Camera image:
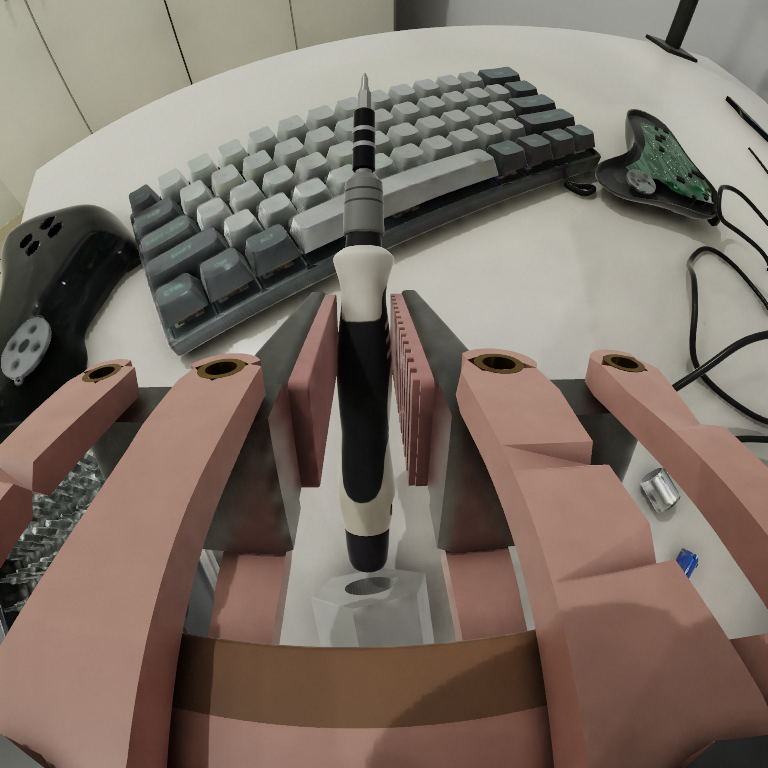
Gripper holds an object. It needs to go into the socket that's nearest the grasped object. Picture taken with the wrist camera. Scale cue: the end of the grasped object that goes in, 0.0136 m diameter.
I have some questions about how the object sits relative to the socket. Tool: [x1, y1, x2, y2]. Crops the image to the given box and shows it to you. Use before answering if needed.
[240, 410, 460, 630]
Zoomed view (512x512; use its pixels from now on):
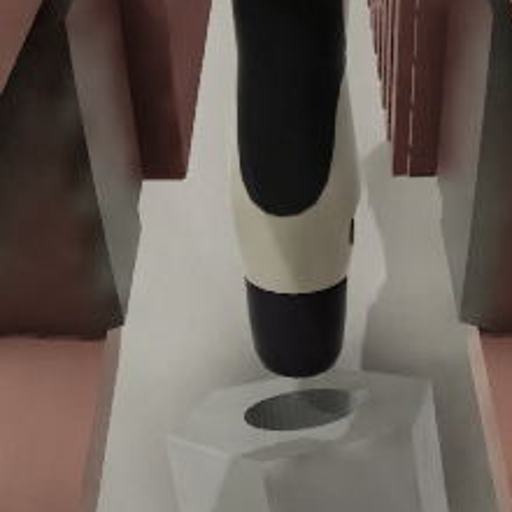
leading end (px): (298, 365)
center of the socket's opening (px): (301, 408)
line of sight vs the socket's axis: 70.5°
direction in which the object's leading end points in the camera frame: [0.01, 0.99, 0.11]
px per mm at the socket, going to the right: 7.5
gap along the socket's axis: 6 mm
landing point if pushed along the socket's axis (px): (304, 403)
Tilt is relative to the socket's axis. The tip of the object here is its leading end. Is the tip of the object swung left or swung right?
It's swung left.
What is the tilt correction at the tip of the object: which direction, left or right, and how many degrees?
Right, 6.0°
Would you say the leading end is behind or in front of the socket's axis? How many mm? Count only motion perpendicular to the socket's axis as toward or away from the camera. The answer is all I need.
behind, 2 mm
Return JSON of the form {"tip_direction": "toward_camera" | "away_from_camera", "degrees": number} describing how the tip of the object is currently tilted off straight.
{"tip_direction": "away_from_camera", "degrees": 16.0}
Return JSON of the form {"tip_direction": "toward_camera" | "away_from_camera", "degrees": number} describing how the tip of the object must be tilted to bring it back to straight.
{"tip_direction": "toward_camera", "degrees": 16.0}
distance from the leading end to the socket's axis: 2 mm
